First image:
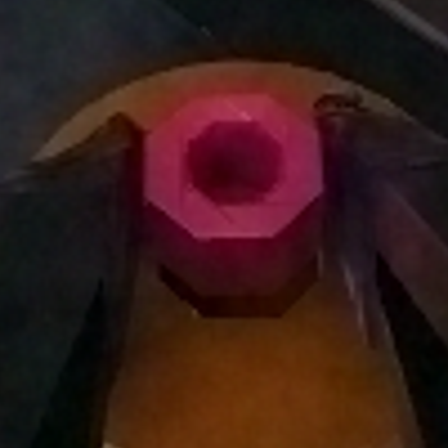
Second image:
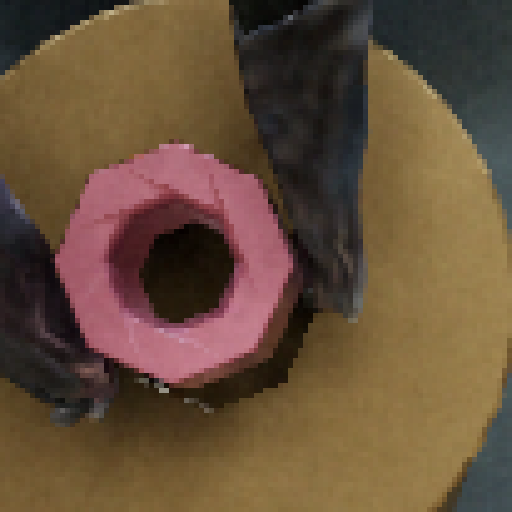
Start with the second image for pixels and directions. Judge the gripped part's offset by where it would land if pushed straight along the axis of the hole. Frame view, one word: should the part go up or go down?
down
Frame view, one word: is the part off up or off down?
up
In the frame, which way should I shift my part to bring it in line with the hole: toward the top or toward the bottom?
bottom
